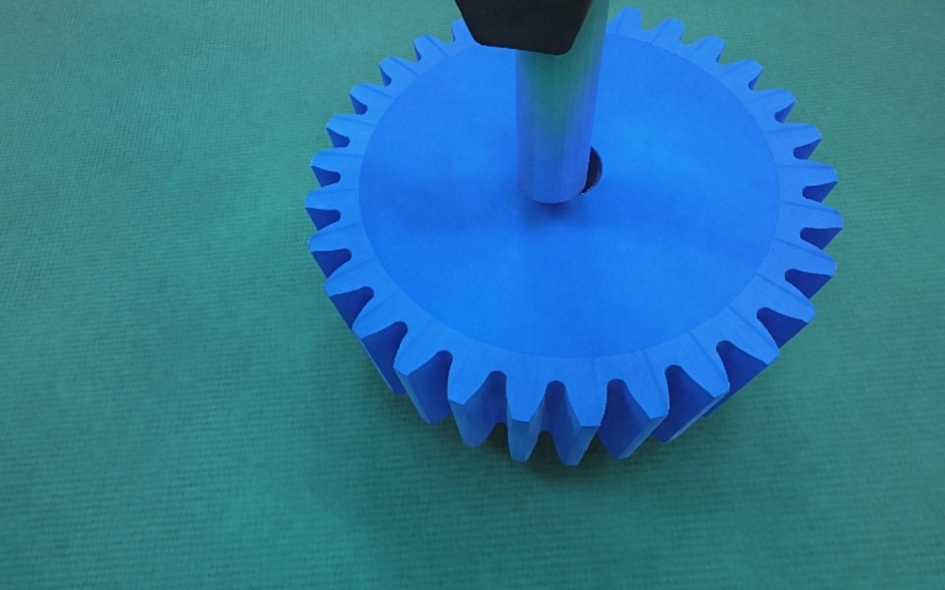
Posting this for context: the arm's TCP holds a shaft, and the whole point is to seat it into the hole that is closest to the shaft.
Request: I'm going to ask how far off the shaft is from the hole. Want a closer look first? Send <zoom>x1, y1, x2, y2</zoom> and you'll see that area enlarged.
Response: <zoom>410, 40, 710, 340</zoom>
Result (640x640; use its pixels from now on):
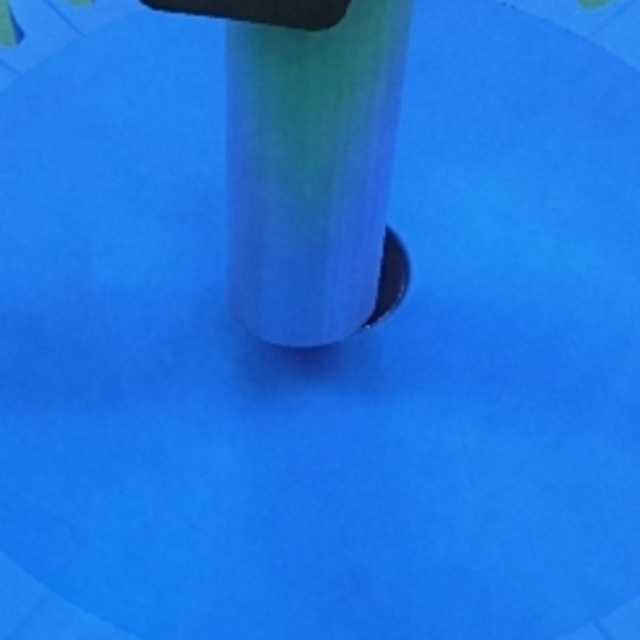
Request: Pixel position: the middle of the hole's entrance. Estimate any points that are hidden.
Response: [324, 267]
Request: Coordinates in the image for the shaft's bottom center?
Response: [300, 297]
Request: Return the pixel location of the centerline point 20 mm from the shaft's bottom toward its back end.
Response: [313, 77]
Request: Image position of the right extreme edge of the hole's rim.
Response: [405, 272]
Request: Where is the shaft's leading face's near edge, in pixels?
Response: [294, 350]
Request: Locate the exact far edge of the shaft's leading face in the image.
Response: [306, 248]
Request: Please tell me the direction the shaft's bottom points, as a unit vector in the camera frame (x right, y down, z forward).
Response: [0.07, 0.58, 0.81]
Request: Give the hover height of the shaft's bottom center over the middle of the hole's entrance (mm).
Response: 4.1 mm
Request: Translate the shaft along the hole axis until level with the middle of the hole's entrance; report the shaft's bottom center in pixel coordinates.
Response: [297, 329]
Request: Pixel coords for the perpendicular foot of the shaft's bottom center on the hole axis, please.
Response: [328, 234]
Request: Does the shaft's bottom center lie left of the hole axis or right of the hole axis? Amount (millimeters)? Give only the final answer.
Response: Left, 1.7 mm
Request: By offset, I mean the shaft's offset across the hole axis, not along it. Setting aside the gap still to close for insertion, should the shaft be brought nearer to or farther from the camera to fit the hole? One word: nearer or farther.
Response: farther
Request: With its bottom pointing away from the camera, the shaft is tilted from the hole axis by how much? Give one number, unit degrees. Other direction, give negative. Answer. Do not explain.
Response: -8
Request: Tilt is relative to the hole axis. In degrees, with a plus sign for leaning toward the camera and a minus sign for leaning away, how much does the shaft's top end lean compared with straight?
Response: -8°
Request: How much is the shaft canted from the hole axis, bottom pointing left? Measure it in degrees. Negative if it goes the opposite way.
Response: -1
